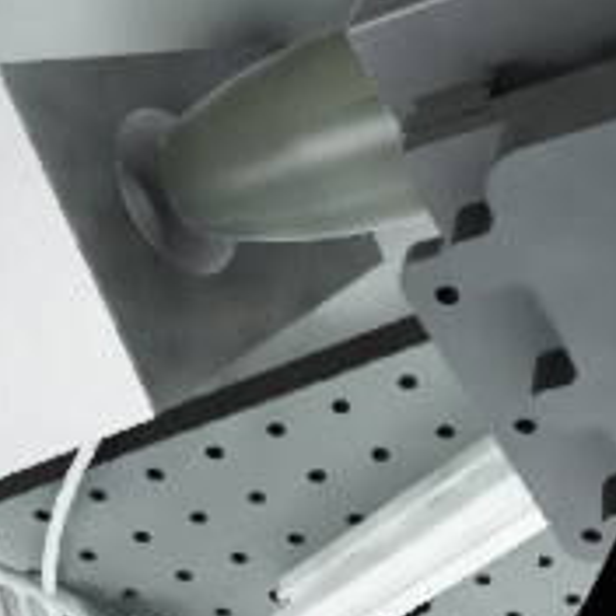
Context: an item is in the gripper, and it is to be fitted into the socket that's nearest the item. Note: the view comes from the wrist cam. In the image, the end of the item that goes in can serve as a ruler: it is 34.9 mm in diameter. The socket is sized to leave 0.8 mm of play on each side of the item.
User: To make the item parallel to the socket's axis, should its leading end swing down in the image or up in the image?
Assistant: down

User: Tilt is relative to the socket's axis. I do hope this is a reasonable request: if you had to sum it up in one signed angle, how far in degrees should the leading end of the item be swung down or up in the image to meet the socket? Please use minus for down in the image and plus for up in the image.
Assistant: -6°

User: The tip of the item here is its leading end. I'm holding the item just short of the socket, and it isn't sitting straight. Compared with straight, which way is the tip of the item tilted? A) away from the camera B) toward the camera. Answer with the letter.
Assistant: A

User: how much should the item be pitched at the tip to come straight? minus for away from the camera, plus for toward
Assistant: +3°
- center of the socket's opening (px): (180, 190)
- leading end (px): (197, 180)
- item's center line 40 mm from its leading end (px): (369, 125)
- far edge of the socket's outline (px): (222, 170)
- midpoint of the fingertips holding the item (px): (585, 19)
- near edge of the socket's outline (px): (130, 213)
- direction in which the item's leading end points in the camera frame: [-0.91, 0.26, 0.33]
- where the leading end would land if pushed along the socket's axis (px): (178, 188)
